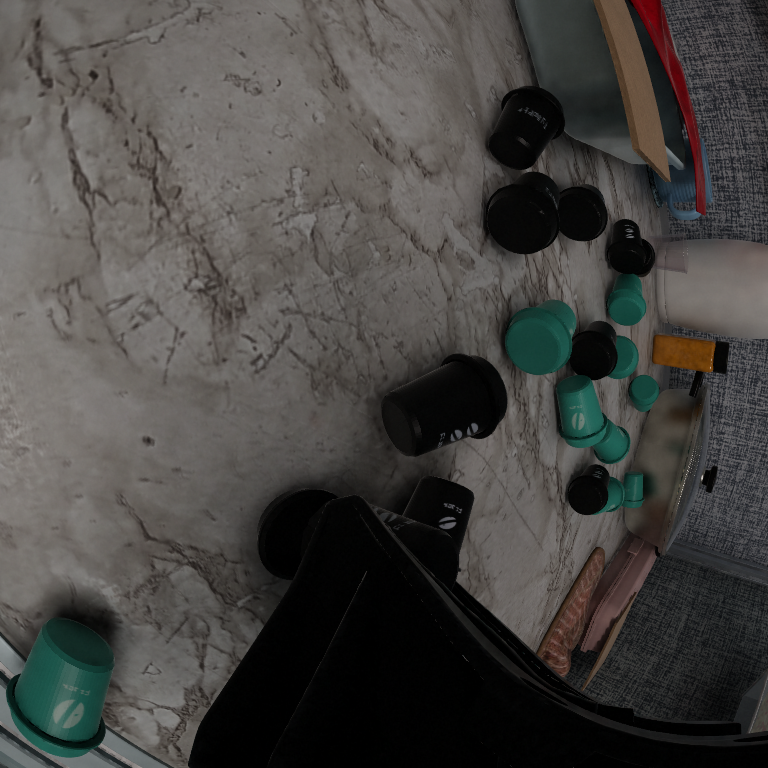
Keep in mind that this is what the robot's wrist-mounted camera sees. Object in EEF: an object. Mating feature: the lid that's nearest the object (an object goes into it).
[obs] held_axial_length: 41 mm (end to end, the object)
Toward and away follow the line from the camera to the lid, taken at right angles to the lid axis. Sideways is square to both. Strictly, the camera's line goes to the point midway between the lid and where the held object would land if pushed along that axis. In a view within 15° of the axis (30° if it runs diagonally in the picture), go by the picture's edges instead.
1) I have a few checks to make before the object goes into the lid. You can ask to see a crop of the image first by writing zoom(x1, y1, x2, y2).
zoom(210, 400, 470, 660)
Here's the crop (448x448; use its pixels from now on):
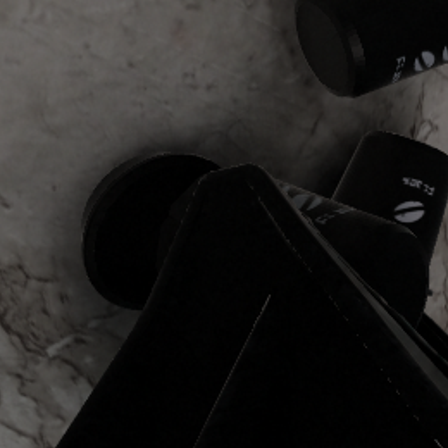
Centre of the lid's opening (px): (167, 238)
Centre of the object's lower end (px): (219, 243)
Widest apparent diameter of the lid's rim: 155 px
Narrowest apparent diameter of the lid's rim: 120 px
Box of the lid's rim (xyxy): [94, 165, 234, 303]
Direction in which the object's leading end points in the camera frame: [-0.72, 0.03, 0.69]
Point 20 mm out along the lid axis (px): (222, 287)
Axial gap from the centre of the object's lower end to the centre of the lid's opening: 9.7 mm
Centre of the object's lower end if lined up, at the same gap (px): (192, 260)
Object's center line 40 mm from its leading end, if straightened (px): (362, 352)
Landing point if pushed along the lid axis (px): (193, 221)

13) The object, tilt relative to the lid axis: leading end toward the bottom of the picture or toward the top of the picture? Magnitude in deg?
Down, 12°

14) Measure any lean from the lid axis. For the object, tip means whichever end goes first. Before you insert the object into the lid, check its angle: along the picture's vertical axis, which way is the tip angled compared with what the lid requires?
Down

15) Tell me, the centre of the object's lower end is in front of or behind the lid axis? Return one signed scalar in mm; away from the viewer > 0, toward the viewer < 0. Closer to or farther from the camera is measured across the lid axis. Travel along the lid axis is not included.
2.1

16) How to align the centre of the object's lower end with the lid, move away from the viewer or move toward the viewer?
Toward
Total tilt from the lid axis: 13°
